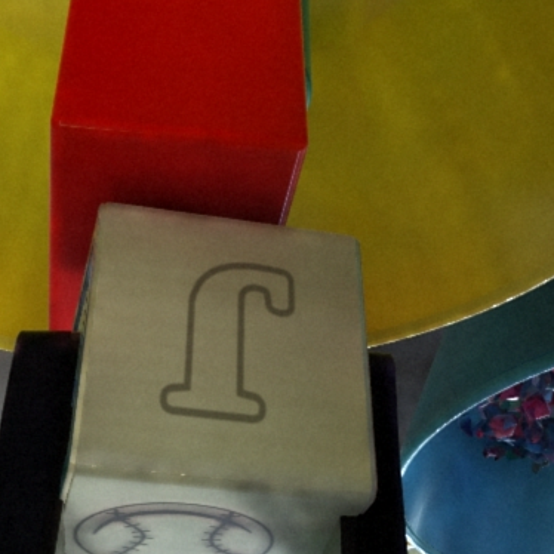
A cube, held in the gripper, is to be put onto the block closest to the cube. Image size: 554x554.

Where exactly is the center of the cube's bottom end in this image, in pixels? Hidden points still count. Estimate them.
(208, 278)

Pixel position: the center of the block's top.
(159, 277)

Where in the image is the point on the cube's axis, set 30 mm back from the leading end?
(196, 533)

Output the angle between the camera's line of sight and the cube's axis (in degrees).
59.7°

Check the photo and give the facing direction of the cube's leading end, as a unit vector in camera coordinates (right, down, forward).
[0.01, -0.71, 0.70]

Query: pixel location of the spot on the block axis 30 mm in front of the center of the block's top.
(139, 517)

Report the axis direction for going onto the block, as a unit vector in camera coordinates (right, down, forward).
[0.02, -0.70, 0.71]

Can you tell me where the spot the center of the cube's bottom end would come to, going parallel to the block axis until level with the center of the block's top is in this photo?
(209, 255)

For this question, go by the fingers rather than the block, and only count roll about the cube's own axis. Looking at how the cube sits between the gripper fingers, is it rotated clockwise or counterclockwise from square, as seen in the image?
Clockwise

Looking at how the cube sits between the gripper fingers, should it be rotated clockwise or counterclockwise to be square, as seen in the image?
Counterclockwise

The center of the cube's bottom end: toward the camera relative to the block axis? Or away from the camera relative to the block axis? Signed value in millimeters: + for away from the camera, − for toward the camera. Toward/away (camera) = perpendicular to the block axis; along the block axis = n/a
-6

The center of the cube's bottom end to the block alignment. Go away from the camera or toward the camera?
away

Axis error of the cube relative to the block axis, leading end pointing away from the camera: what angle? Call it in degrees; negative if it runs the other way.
-1.0

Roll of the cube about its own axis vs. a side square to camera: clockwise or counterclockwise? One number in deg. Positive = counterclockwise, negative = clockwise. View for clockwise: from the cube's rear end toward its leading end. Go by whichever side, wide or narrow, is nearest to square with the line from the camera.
-10.0
